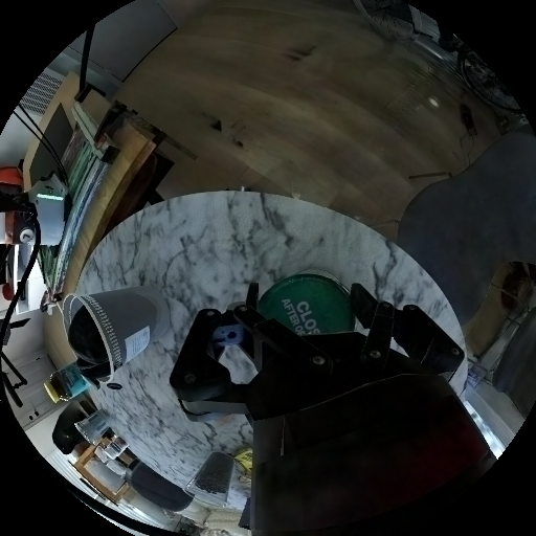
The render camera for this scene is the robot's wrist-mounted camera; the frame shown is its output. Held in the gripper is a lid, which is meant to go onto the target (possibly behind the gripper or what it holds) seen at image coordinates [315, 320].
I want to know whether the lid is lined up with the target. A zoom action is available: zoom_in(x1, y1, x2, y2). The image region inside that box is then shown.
zoom_in(170, 200, 390, 420)
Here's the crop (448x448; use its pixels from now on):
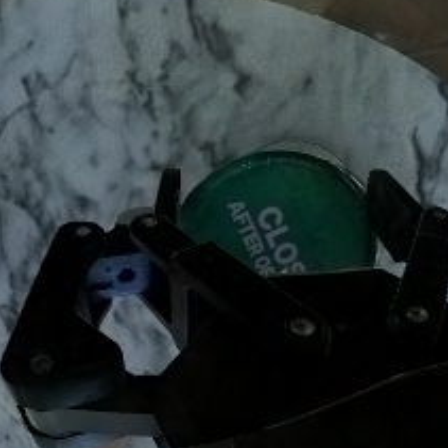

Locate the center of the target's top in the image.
(296, 245)

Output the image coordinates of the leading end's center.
(273, 254)

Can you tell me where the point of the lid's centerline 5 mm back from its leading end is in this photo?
(275, 258)

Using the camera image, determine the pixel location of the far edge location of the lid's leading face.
(278, 343)

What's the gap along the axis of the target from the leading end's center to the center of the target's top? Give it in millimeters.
Unclear at this size: probably 9 to 30 mm. A closer look would help.

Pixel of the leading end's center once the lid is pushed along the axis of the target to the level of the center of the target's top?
(274, 236)

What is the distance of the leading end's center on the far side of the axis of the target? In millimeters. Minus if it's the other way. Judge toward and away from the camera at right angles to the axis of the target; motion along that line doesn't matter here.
-5.7

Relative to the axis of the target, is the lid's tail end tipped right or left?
right

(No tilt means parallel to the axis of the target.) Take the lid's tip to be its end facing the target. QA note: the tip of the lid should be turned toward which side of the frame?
Right

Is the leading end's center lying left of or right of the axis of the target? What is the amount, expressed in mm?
left, 10.3 mm
